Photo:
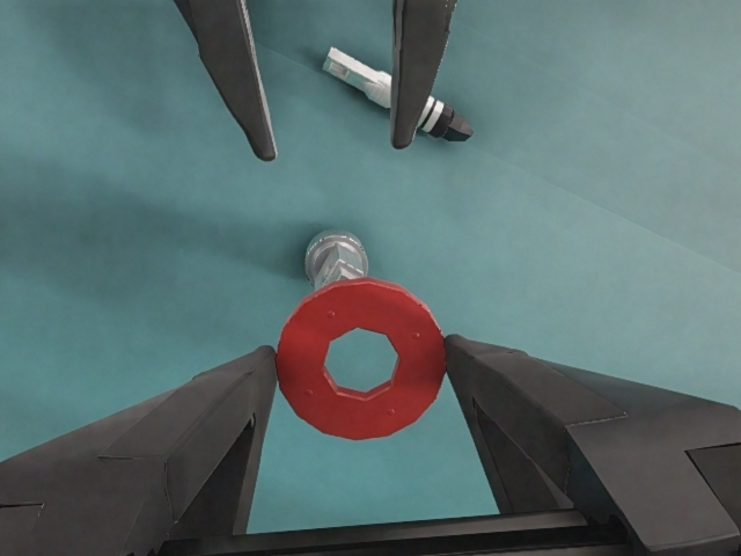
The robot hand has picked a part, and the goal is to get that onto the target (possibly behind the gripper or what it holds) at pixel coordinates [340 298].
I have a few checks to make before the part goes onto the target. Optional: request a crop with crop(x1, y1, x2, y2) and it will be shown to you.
crop(240, 220, 520, 500)
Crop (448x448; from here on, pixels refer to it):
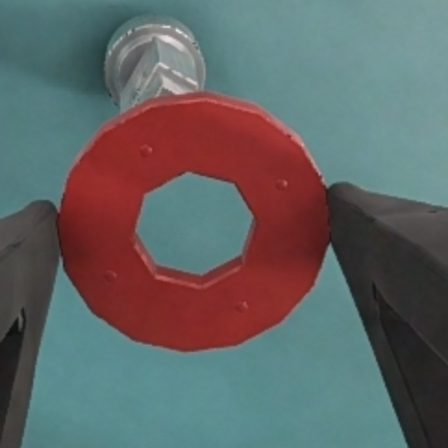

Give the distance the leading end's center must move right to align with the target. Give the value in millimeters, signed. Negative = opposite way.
-2.9

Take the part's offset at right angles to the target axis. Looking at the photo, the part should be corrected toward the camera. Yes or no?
Yes

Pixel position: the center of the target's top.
(161, 125)

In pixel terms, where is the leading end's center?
(193, 218)

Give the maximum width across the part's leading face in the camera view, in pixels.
269 px

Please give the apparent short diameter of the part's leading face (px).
244 px

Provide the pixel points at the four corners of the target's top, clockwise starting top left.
(162, 83), (200, 104), (161, 167), (123, 146)

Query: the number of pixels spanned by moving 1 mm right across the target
5.7

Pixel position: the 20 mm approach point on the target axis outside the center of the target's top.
(166, 161)

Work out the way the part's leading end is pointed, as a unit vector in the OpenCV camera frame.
[-0.05, -0.28, 0.96]

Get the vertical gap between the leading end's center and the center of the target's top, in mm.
16.0 mm

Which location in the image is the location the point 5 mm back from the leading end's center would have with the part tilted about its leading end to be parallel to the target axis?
(196, 230)

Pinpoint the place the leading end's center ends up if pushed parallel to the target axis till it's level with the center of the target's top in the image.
(187, 186)
